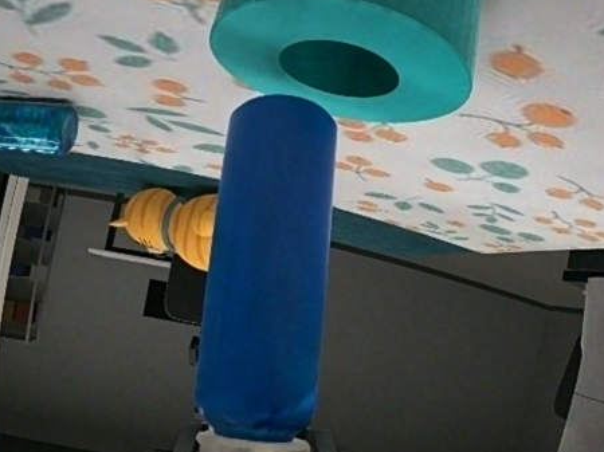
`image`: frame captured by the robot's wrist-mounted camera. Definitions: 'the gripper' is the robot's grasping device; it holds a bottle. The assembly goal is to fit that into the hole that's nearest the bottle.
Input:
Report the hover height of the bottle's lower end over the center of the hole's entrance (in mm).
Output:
22 mm
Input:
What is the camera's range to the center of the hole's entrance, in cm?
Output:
18.0 cm
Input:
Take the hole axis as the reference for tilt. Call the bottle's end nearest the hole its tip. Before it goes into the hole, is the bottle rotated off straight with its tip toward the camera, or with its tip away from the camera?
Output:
It's rotated with its tip away from the camera.
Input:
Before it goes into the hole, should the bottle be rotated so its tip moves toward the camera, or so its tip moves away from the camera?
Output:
It should be rotated so its tip moves toward the camera.
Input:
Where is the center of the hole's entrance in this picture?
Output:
(338, 70)
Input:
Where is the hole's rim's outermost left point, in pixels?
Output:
(278, 58)
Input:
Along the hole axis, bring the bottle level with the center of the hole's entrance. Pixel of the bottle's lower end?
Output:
(297, 62)
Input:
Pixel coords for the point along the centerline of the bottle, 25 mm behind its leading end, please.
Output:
(276, 187)
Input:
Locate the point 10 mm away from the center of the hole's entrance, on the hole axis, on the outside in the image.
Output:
(333, 96)
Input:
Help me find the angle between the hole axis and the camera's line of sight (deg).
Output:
63.0 degrees
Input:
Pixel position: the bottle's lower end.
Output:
(284, 119)
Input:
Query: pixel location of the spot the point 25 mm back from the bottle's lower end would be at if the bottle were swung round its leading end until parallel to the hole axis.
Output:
(267, 190)
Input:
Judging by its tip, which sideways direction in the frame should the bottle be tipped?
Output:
Right
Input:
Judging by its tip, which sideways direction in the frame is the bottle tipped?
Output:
Left
